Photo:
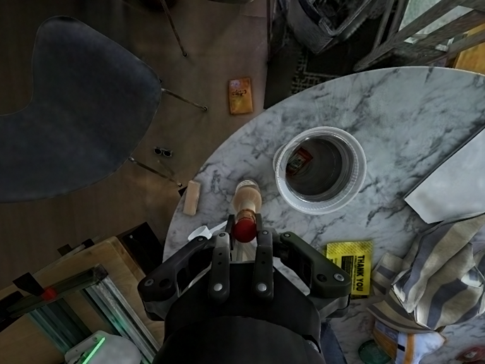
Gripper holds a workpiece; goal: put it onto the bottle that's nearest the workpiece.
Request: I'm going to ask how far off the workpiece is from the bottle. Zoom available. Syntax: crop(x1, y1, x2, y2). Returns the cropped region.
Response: crop(190, 160, 290, 260)
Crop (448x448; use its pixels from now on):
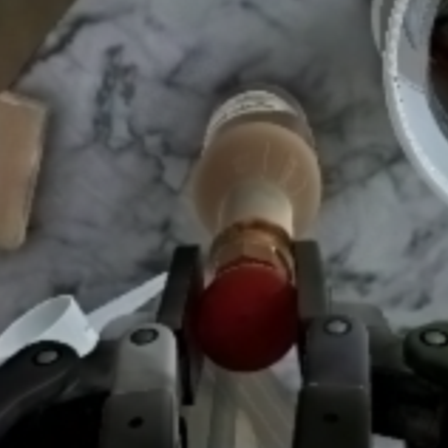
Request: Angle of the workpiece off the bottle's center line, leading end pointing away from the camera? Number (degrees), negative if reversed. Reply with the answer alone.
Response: 22
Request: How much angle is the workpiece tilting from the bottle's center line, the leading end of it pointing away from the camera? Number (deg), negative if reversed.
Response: 22
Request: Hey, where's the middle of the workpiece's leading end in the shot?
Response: (248, 313)
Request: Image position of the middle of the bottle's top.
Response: (247, 292)
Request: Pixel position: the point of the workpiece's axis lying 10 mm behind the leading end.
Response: (245, 318)
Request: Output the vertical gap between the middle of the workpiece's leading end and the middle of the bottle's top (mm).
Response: 13 mm
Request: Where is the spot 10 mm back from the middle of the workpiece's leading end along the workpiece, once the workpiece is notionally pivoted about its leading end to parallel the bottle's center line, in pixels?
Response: (247, 334)
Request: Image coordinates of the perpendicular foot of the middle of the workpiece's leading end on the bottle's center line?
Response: (246, 317)
